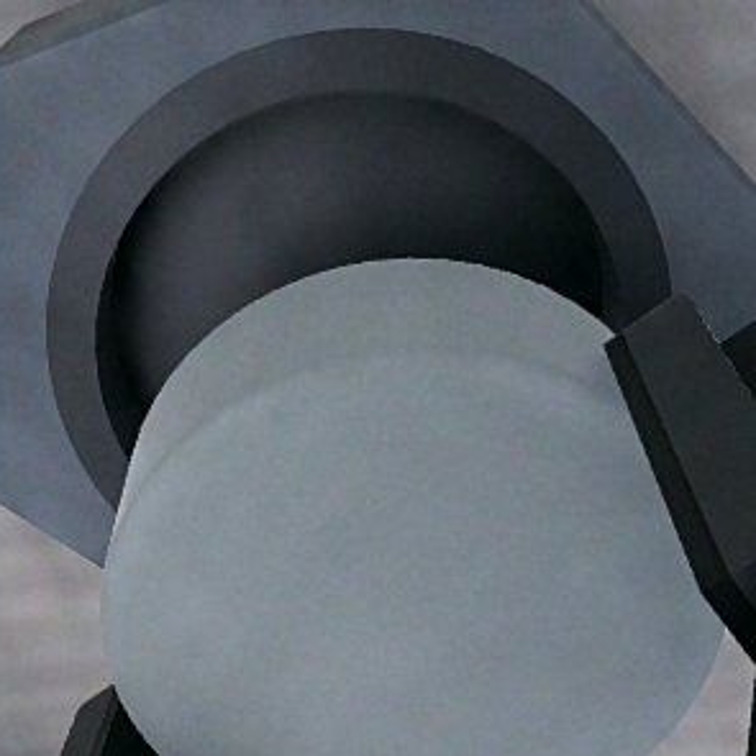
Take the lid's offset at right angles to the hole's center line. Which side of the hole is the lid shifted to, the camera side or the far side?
The far side, 6.9 mm.
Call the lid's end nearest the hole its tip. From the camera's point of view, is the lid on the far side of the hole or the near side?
The far side
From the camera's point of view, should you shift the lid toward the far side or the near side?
The near side
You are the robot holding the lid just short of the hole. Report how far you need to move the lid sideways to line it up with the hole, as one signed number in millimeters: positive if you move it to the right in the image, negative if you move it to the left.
-2.7 mm
